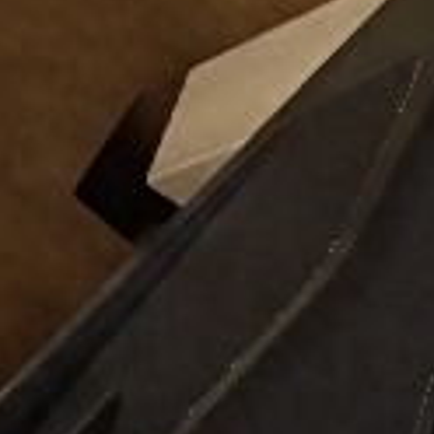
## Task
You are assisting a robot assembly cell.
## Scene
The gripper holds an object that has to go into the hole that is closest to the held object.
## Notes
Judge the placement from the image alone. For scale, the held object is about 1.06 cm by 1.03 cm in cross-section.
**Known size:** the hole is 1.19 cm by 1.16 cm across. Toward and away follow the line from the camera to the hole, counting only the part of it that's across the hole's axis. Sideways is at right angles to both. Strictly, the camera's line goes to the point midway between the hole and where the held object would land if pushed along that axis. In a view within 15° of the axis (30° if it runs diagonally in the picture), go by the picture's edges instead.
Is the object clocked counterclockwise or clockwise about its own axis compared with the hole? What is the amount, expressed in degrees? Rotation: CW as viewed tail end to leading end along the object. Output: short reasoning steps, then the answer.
Across its leading end, its midline runs from x=166, y=124 to x=271, y=192
Matched to the hole, that would run from x=171, y=114 to x=267, y=202
So it's rolled about 11° counterclockwise
Answer: 11 degrees counterclockwise
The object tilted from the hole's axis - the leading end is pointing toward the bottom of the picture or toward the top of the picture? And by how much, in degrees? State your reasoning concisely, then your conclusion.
Leading end at x=220, y=158
10 mm back along its center line: x=297, y=127
If it were straight, that would be at x=292, y=119
The difference has a component of 9.7 px toward the bottom of the picture
At about 14.14 px/mm, that's 9.7 / 14.14 = 0.7 mm
Its tail end leans asin(0.7 / 10) = 4° that way, so its leading end points toward the top of the picture
Answer: 4 degrees up
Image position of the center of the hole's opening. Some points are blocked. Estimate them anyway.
x=163, y=184
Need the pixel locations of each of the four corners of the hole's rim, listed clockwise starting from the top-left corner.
x=144, y=83, x=250, y=175, x=183, y=287, x=70, y=194
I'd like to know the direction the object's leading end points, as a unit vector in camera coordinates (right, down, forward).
[-0.56, 0.24, 0.79]
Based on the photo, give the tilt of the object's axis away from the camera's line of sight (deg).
36
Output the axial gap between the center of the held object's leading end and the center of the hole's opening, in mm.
7.6
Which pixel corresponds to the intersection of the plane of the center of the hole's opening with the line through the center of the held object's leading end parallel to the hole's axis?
x=171, y=185
